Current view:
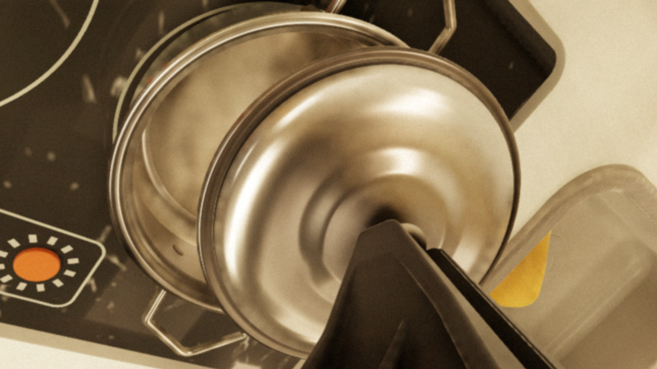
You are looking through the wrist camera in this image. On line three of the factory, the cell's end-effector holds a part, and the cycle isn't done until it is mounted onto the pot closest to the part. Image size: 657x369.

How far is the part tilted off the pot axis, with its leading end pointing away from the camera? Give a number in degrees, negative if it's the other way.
9.8

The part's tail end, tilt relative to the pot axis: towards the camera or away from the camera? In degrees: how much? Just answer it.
Towards, 9.8 deg
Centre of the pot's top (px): (302, 189)
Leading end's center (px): (374, 220)
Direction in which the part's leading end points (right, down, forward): [-0.41, -0.44, 0.80]

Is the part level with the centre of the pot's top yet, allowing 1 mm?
No
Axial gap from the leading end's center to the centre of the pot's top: 22 mm
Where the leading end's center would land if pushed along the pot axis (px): (346, 178)
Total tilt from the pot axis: 10.3 deg
